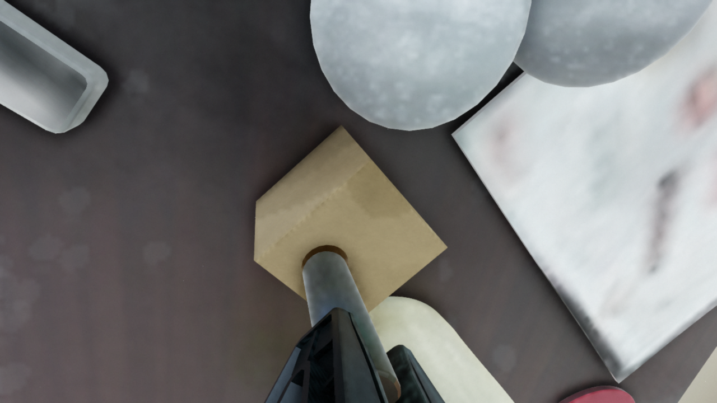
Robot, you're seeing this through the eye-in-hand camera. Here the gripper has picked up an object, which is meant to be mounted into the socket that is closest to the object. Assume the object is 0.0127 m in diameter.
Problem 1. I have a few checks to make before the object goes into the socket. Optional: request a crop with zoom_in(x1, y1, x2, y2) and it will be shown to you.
zoom_in(250, 220, 360, 330)
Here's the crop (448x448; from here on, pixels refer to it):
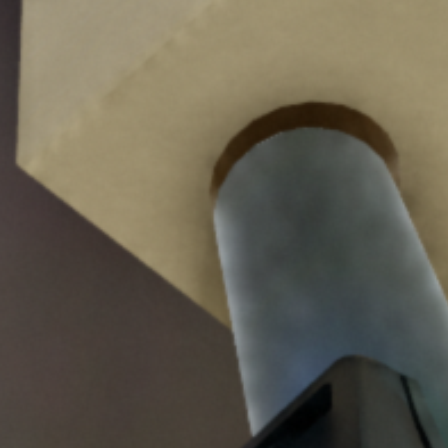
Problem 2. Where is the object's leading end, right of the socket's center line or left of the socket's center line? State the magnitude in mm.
left, 0.5 mm
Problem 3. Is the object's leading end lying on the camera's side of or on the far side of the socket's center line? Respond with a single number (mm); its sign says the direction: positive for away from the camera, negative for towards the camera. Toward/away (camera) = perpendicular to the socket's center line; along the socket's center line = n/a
-0.3
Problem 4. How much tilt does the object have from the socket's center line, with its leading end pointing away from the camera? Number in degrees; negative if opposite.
7
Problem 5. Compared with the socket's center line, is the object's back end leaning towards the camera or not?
yes
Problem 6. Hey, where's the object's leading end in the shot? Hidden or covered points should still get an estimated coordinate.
(305, 207)
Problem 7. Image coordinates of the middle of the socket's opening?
(306, 185)
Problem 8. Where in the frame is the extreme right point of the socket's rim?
(399, 158)
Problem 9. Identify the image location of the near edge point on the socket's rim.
(285, 105)
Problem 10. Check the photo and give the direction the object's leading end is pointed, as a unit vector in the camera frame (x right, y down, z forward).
[-0.22, -0.28, 0.93]
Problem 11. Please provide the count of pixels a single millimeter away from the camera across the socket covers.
11.6
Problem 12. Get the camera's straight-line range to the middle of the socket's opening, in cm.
11.1 cm
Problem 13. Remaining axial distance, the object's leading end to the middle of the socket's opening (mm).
2.9 mm
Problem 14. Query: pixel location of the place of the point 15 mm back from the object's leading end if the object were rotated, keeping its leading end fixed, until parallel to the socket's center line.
(341, 345)
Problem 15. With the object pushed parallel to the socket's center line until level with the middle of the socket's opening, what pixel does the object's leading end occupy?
(299, 184)
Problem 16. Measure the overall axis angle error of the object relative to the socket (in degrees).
7°
